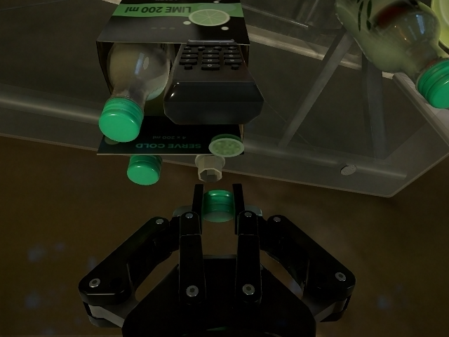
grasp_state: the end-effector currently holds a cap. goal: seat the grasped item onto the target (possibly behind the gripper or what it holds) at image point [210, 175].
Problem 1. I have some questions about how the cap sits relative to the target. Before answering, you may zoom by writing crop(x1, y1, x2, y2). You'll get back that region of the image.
crop(180, 130, 280, 230)
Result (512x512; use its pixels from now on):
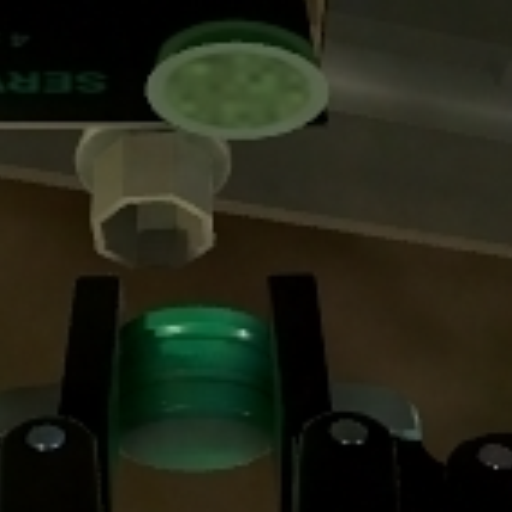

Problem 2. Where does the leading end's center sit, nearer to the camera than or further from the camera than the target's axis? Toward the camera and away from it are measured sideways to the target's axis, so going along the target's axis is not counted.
further

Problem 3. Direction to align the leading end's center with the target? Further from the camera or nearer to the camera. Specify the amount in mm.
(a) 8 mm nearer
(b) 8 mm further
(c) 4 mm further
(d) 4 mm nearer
d

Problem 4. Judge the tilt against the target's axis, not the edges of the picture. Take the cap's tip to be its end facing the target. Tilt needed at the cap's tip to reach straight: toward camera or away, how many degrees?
Away, 8°

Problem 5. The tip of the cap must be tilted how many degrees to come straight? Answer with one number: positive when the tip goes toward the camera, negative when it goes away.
-8°

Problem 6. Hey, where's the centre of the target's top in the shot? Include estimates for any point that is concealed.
(153, 233)

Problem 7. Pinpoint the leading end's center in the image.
(194, 342)

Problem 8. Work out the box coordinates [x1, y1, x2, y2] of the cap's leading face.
[111, 304, 277, 375]

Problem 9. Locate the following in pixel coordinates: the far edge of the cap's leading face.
(193, 376)

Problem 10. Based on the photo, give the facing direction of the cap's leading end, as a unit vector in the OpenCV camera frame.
[-0.02, -0.85, 0.52]

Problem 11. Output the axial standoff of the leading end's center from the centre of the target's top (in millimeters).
19

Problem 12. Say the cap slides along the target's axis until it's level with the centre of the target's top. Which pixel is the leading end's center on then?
(192, 247)

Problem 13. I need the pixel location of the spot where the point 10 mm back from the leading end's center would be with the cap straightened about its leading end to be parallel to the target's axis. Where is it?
(195, 398)
